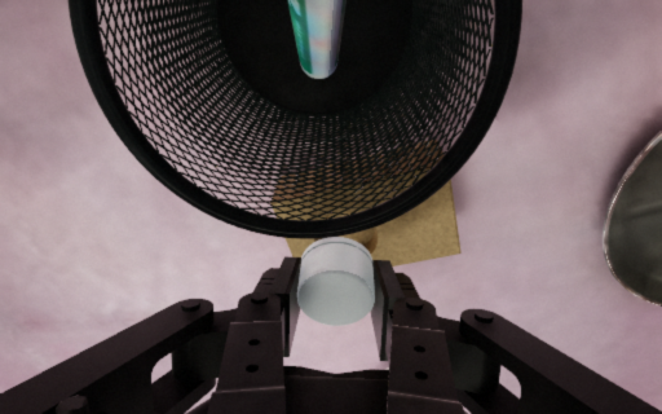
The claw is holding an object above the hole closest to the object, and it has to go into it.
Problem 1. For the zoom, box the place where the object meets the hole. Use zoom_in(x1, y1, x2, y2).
zoom_in(260, 140, 420, 300)
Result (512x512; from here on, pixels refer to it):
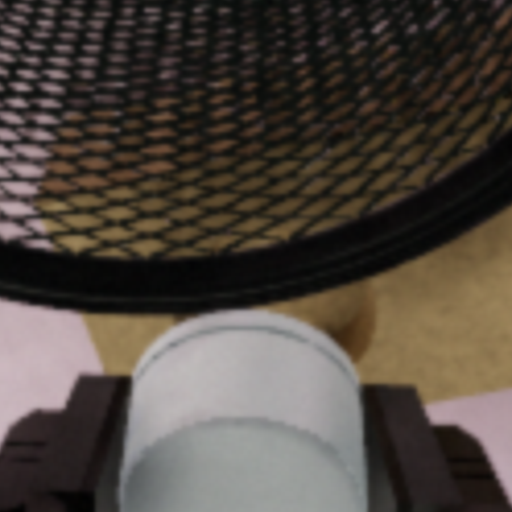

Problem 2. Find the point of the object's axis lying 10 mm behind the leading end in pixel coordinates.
(244,456)

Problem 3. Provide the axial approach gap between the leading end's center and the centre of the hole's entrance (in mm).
26.7

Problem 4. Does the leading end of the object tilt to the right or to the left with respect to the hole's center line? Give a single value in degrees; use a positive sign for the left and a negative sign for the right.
0

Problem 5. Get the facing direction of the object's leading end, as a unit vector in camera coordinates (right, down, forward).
[0.03, -0.55, 0.84]

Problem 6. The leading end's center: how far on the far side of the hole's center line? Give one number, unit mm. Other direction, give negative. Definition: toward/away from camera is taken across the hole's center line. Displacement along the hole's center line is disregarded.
-5.9

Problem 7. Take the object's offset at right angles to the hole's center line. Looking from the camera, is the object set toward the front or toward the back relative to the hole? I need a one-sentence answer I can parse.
It is set toward the front.

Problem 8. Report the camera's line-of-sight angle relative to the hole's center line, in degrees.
36

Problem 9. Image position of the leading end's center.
(245,400)

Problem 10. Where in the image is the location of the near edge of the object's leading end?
(246,308)
